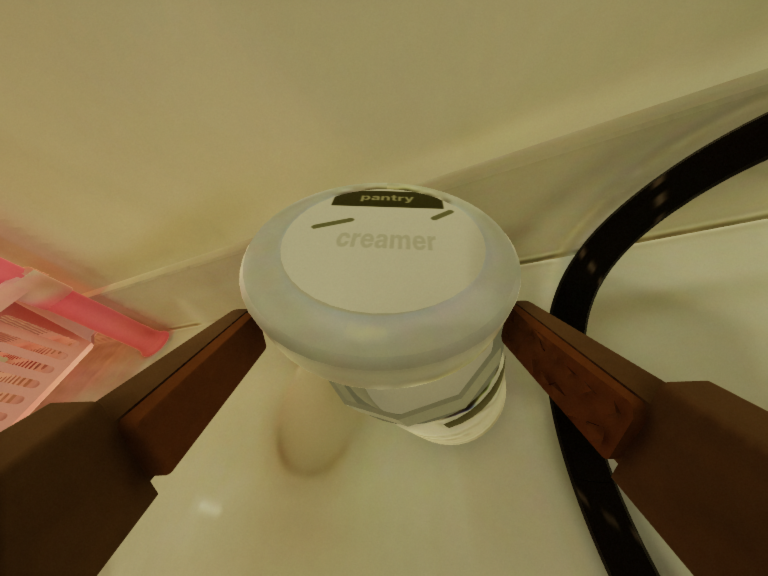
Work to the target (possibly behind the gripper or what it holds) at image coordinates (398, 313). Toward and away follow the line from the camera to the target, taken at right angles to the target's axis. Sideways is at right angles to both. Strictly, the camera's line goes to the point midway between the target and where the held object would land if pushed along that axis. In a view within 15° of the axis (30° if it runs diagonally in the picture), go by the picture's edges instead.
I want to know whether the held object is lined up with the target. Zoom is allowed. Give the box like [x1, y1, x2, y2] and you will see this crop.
[170, 116, 630, 576]
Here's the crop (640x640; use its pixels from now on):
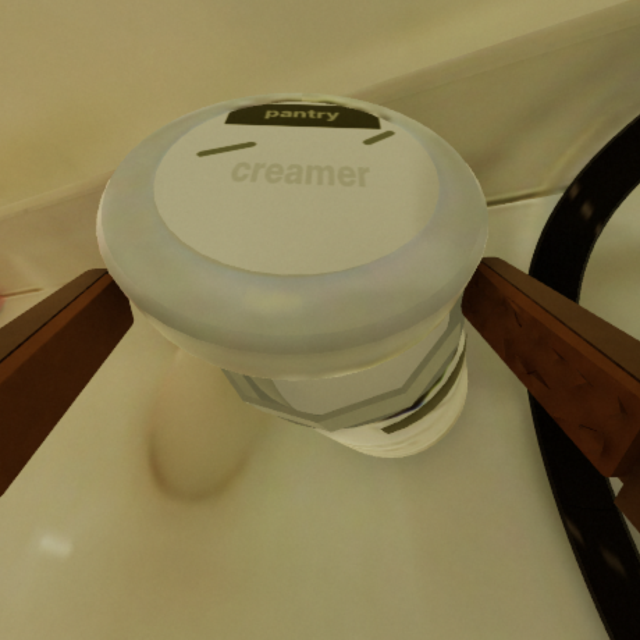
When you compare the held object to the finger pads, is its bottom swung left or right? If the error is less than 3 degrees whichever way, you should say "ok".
ok
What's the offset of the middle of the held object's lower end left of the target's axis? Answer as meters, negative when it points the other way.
-0.0026
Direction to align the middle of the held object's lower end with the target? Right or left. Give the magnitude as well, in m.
left, 0.0026 m
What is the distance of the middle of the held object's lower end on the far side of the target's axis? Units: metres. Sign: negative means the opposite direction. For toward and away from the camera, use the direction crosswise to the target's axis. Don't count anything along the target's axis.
0.0053
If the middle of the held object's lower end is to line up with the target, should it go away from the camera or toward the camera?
toward
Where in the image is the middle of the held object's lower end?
[295, 216]
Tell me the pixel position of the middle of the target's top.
[317, 274]
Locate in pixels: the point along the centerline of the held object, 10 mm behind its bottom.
[295, 188]
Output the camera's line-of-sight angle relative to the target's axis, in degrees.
38 degrees
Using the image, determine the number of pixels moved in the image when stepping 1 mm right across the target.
3.2
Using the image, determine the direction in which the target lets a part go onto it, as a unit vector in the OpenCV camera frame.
[0.36, 0.61, 0.70]
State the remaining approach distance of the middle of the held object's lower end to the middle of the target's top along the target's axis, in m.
0.0207 m
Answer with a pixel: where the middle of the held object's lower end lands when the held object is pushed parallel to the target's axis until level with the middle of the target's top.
[318, 259]
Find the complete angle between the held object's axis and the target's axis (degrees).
20 degrees
